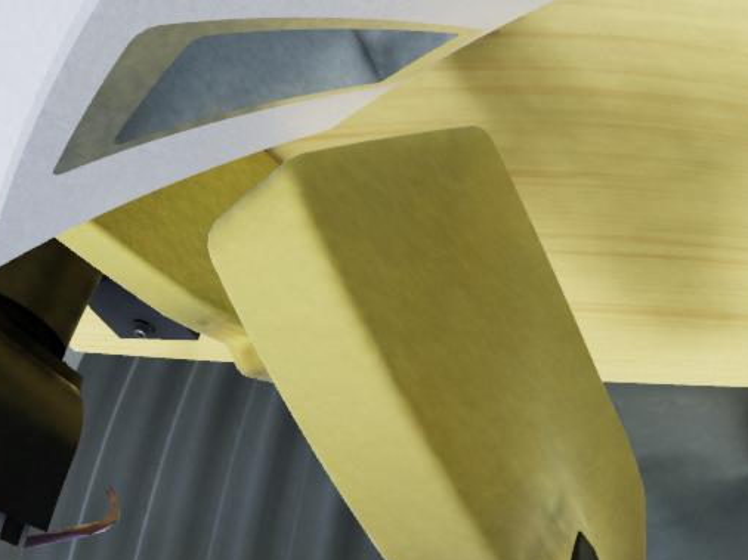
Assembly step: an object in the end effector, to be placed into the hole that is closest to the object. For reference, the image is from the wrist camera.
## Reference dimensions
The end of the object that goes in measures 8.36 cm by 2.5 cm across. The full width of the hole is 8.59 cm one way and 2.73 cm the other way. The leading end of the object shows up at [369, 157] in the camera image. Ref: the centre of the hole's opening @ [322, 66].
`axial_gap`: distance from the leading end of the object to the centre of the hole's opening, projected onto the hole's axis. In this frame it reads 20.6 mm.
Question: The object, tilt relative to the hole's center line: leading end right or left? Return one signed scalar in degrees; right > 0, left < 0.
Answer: +1
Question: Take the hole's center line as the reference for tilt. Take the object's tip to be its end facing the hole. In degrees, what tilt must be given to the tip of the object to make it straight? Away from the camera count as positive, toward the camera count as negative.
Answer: -5°
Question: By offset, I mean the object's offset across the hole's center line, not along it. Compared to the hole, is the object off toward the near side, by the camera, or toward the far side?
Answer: Toward the far side, 11.4 mm.
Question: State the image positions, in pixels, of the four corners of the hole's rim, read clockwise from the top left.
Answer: [194, 36], [461, 33], [380, 82], [108, 148]
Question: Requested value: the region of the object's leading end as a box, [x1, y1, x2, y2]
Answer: [203, 122, 482, 224]
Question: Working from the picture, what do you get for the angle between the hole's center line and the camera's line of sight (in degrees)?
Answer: 74°
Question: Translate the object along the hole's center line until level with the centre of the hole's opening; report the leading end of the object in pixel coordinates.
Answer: [328, 78]
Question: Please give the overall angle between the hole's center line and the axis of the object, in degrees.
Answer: 5°
